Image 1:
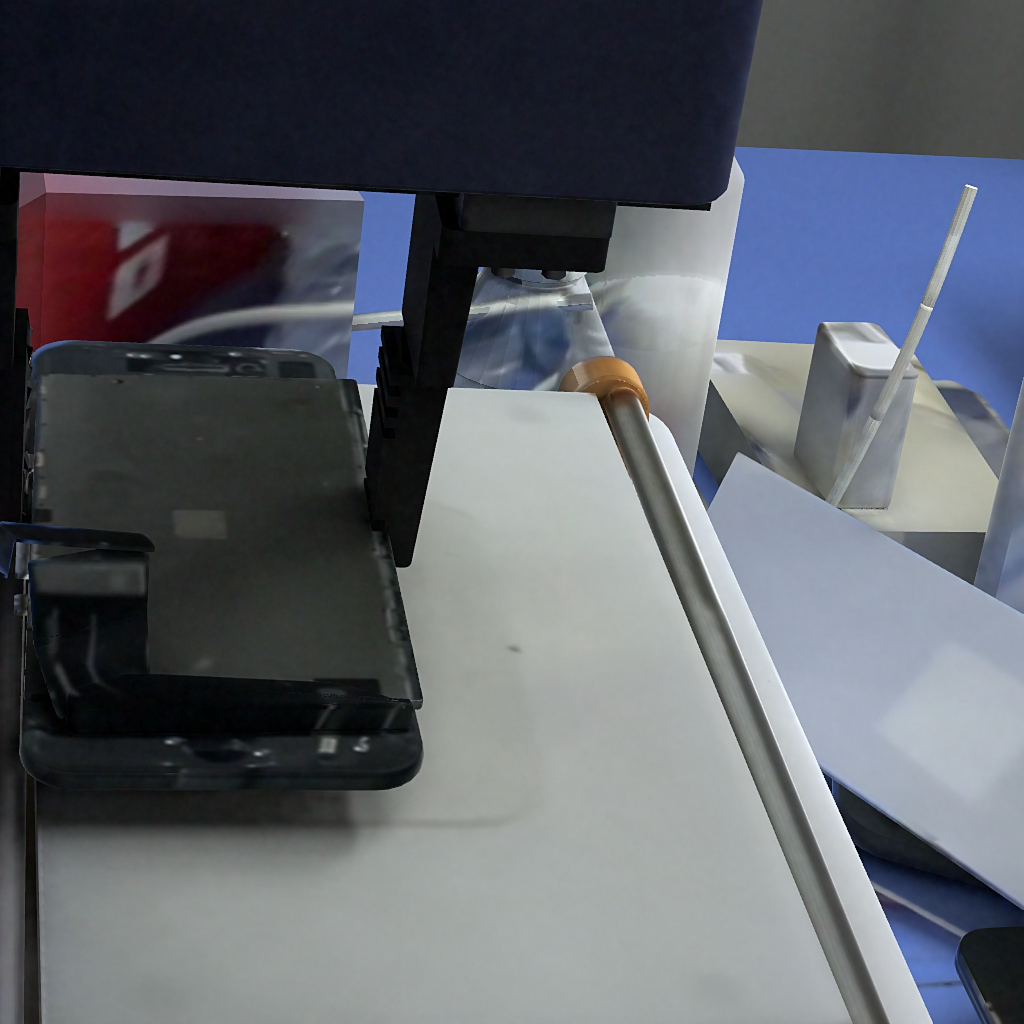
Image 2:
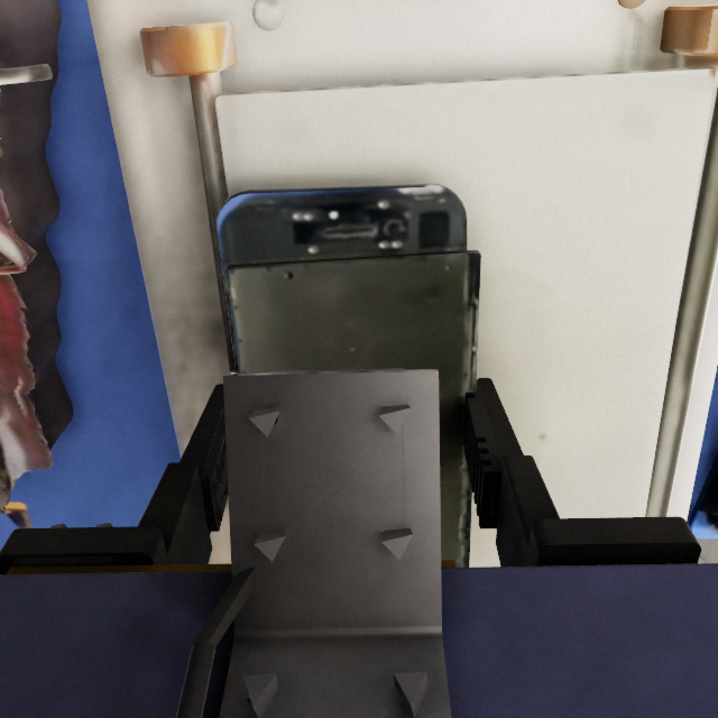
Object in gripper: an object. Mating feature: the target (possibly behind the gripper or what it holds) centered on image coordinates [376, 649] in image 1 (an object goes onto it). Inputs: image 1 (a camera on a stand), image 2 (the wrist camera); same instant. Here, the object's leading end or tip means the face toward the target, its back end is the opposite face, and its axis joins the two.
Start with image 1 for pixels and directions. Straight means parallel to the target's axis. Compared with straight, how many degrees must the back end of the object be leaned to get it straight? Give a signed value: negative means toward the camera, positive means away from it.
+2°

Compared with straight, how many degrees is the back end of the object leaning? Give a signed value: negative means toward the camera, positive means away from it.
-2°

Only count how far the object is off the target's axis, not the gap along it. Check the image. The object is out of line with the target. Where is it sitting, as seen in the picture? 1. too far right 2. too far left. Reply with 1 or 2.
2

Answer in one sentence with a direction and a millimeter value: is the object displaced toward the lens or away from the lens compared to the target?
It is displaced 9 mm away from the lens.
